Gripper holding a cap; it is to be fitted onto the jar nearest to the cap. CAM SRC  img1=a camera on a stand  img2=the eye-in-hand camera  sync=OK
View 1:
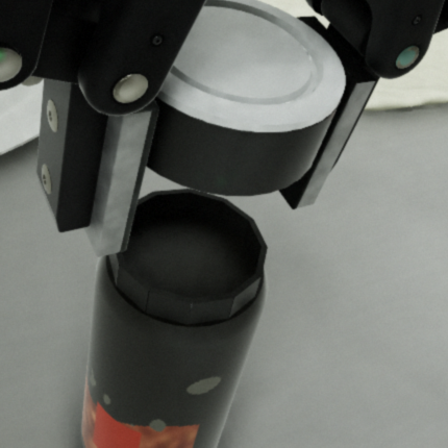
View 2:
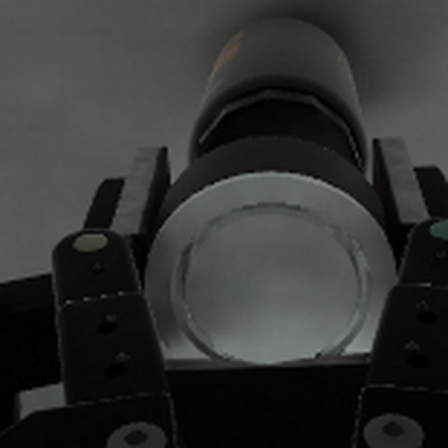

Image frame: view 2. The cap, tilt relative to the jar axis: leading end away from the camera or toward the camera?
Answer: Toward
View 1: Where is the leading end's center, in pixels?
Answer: (215, 119)
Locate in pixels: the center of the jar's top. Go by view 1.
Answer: (190, 240)
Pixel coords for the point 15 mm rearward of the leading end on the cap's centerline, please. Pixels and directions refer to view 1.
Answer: (233, 56)
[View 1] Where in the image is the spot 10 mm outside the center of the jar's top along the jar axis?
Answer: (197, 208)
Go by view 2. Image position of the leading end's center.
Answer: (271, 243)
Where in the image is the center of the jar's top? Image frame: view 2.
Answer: (277, 179)
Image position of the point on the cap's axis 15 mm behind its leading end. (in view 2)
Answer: (271, 287)
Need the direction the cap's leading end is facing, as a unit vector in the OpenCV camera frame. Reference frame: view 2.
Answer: [0.01, -0.41, 0.91]
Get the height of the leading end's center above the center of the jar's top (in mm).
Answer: 34 mm
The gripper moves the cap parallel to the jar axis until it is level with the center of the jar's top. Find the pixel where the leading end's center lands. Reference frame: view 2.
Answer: (275, 180)
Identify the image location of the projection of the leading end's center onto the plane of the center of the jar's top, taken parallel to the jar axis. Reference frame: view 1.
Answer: (189, 241)
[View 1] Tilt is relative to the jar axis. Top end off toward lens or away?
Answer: toward
